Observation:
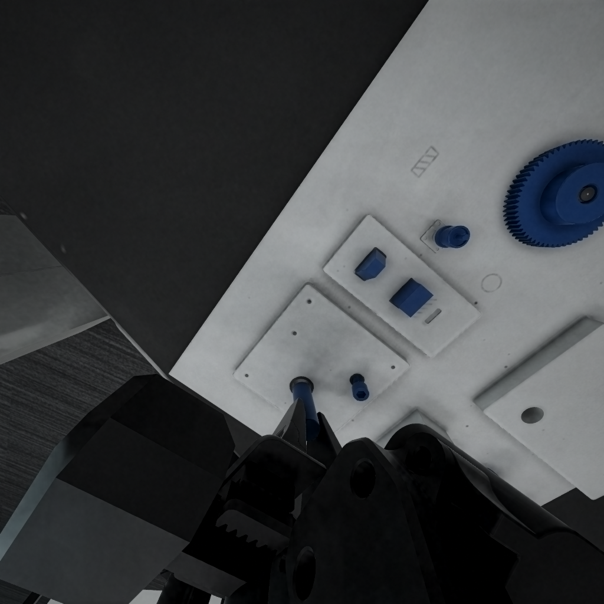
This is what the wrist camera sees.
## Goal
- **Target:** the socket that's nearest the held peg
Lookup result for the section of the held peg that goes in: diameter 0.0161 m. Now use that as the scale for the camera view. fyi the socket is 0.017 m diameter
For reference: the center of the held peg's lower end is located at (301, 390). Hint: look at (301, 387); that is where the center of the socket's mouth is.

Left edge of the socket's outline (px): (292, 385)
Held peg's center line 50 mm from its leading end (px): (308, 430)
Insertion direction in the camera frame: [0.08, -0.29, 0.96]
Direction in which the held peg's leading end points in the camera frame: [-0.09, -0.13, 0.99]
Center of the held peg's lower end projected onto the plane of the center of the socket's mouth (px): (301, 387)

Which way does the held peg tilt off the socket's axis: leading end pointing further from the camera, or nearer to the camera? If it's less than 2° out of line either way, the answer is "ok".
Further

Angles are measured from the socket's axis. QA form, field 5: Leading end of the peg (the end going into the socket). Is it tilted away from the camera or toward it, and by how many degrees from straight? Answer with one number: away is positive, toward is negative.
10°

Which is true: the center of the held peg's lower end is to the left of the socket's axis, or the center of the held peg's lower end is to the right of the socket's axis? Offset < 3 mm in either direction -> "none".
none
